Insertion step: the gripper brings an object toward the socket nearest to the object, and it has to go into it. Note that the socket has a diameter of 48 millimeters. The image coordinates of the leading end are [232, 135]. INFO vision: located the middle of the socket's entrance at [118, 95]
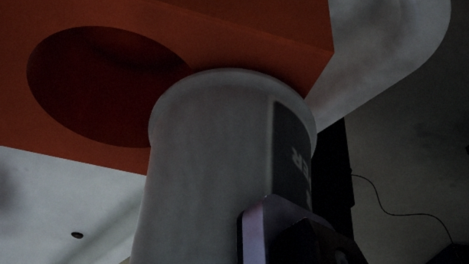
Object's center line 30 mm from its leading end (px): [225, 222]
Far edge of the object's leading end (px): [216, 187]
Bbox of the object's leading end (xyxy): [150, 66, 315, 189]
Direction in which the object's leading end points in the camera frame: [0.03, -0.66, 0.75]
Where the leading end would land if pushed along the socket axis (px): [233, 120]
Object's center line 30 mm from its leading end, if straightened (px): [225, 233]
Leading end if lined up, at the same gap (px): [113, 110]

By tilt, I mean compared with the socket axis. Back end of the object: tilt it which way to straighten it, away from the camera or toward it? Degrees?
Away from the camera, 9°

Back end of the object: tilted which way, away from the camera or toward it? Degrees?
Toward the camera, 9°

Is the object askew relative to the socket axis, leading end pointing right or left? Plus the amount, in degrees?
Right, 2°

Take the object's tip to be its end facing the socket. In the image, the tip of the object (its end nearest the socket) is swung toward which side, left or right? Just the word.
right

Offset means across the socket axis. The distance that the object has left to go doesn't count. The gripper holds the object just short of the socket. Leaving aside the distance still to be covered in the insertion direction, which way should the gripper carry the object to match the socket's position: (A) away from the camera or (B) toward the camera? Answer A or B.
B
